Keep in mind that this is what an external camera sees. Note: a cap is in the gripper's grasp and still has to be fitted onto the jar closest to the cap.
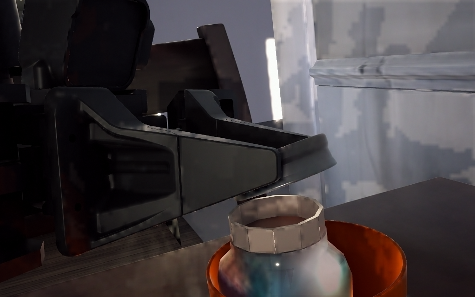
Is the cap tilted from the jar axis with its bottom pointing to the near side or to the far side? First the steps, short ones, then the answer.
Bottom at (285, 182)
10 mm back along its center line: (276, 158)
If it were straight, that would be at (283, 157)
The difference has a component of 1.5 px to the far side
At about 0.62 px/mm, that's 1.5 / 0.62 = 2.4 mm
Its rear end leans asin(2.4 / 10) = 14° that way, so its bottom points to the near side
Answer: near side
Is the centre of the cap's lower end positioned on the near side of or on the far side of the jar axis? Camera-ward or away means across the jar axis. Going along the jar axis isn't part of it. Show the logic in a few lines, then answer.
Bottom at (285, 182), jar at (274, 210)
Gap along the axis ≈ 8.1 mm
Pushed straight on, it lands at (288, 202)
Its miss has a component of 7.1 px to the far side
Scale that way ≈ 0.9 px/mm
Offset = 7.1 / 0.9 = 7.9 mm
Answer: far side
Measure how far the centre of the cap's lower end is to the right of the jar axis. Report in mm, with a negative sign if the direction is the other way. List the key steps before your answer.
Bottom at (285, 182), jar at (274, 210)
Gap along the axis ≈ 8.1 mm
Pushed straight on, it lands at (288, 202)
Its miss has a component of 14.1 px right
Scale that way ≈ 2.6 px/mm
Offset = 14.1 / 2.6 = 5.4 mm
Answer: 5.4
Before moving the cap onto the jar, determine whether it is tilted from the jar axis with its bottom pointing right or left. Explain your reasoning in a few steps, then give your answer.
Bottom at (285, 182)
10 mm back along its center line: (276, 158)
If it were straight, that would be at (283, 157)
The difference has a component of 6.4 px left
At about 2.58 px/mm, that's 6.4 / 2.58 = 2.5 mm
Its rear end leans asin(2.5 / 10) = 14° that way, so its bottom points right
Answer: right
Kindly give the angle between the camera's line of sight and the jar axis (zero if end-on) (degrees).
70
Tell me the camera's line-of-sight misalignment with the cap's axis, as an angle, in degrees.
87
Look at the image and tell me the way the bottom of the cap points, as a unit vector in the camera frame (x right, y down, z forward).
[0.35, 0.93, -0.05]
